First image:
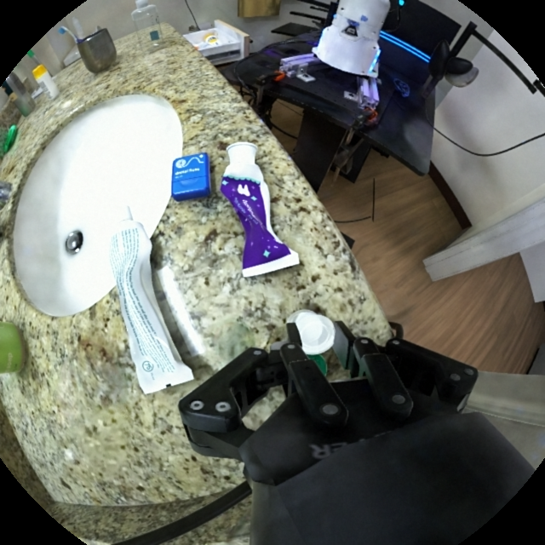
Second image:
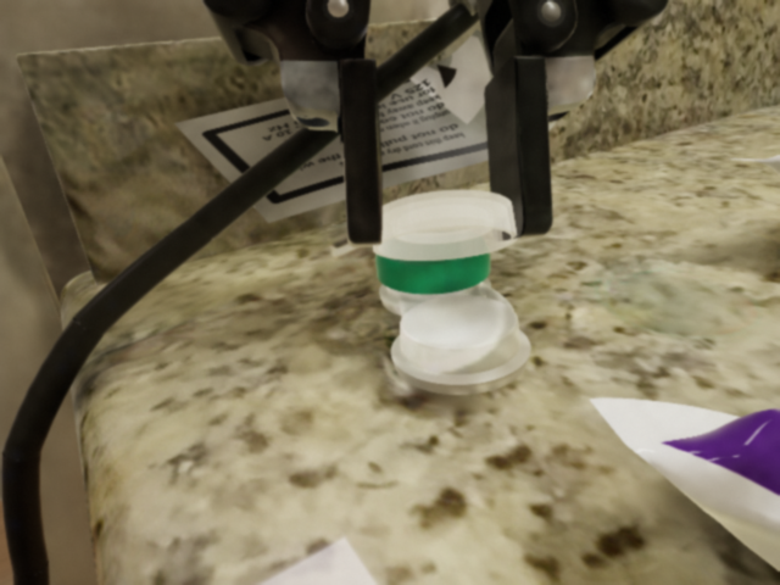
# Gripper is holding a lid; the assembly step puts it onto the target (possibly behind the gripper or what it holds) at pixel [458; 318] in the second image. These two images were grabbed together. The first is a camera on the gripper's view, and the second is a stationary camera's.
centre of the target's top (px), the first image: (306, 327)
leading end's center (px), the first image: (313, 332)
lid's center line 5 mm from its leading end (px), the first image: (314, 336)
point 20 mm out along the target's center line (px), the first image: (312, 328)
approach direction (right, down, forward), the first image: [-0.08, 0.23, 0.97]
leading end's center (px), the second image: (444, 246)
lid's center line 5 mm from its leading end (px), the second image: (442, 224)
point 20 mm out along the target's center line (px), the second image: (454, 235)
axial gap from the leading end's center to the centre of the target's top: 16.5 mm
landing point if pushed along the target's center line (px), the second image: (447, 311)
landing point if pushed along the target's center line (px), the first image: (308, 332)
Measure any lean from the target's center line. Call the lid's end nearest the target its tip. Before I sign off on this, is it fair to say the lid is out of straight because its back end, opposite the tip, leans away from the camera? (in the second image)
Yes
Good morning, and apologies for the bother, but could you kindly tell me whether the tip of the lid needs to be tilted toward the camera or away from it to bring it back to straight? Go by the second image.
Away
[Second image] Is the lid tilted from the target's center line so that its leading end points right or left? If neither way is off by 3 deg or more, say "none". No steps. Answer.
none
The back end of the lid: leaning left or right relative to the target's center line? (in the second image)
left
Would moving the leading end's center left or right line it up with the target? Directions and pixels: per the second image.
right
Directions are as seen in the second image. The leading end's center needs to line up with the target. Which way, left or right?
right
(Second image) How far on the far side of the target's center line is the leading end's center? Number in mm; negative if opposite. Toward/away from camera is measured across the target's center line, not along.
3.4
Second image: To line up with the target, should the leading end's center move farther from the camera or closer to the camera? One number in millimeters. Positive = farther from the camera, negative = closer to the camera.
-3.4
